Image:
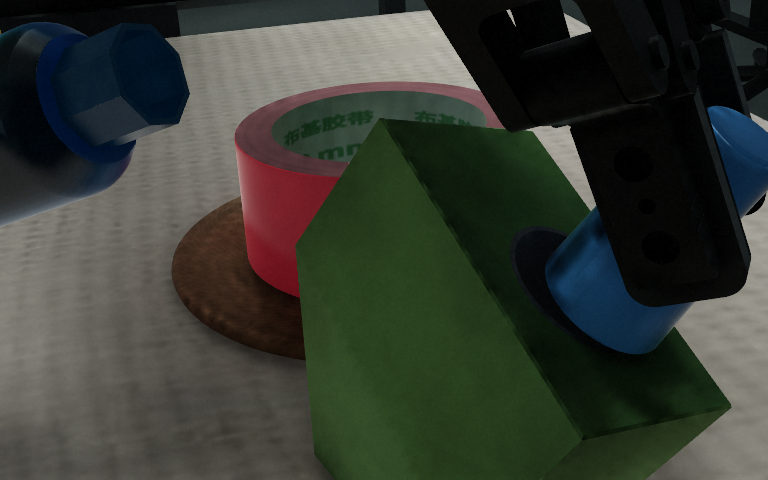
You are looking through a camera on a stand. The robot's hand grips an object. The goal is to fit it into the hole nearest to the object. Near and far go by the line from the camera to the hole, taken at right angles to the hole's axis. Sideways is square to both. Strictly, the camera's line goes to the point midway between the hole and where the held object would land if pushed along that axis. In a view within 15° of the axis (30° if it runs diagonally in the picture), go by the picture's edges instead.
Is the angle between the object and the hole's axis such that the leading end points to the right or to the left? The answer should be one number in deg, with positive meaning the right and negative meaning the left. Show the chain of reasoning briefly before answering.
Leading end at (602, 300)
30 mm back along its center line: (691, 200)
If it were straight, that would be at (696, 204)
The difference has a component of 6.2 px to the left
At about 5.24 px/mm, that's 6.2 / 5.24 = 1.2 mm
Its back end leans asin(1.2 / 30) = 2° that way, so its leading end points to the right
Answer: 2
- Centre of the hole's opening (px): (578, 286)
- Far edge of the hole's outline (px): (603, 261)
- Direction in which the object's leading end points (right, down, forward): [-0.45, 0.68, 0.58]
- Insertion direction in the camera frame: [-0.48, 0.66, 0.58]
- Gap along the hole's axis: 1.2 mm
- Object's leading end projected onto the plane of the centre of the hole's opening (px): (599, 304)
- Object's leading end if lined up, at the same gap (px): (581, 283)
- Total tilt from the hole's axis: 2°
